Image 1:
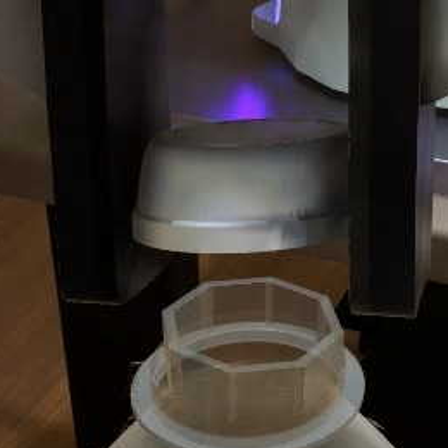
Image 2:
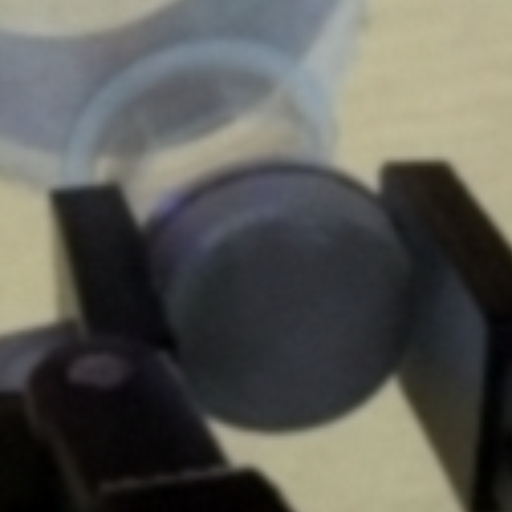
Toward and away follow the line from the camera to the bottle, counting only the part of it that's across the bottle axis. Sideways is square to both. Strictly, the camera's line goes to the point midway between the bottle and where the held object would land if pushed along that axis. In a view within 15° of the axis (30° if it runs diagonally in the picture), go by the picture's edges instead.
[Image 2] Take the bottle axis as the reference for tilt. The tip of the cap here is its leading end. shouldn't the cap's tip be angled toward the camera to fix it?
yes
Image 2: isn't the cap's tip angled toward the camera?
no
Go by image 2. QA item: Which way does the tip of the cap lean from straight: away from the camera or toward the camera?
The tip leans 16° away from the camera.
